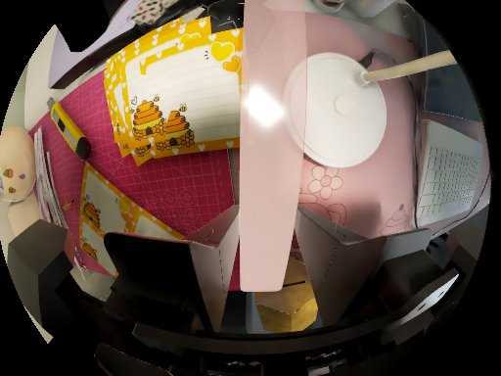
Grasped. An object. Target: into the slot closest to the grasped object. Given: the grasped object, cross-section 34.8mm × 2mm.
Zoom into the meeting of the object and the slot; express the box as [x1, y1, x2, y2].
[140, 140, 360, 360]
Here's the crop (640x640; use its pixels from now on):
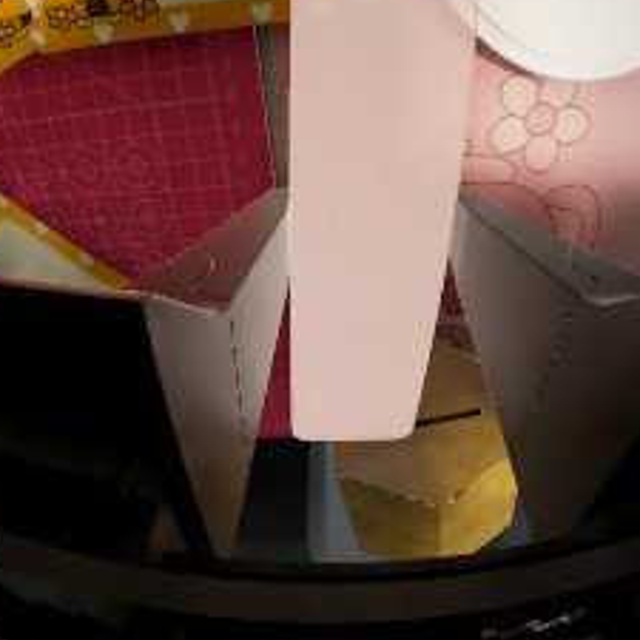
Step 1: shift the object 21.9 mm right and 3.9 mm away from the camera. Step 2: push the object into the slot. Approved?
No. Swing the object's back end 11° left, pivoting on its leading end. Then make that move, and push it straight in.
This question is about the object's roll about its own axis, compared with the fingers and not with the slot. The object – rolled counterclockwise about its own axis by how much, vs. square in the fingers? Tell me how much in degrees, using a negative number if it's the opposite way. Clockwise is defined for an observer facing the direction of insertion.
1
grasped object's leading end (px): (352, 438)
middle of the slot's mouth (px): (424, 422)
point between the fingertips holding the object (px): (361, 213)
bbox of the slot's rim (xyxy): [365, 408, 482, 432]
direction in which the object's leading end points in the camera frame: [-0.02, 0.94, 0.35]
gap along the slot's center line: 3.0 mm
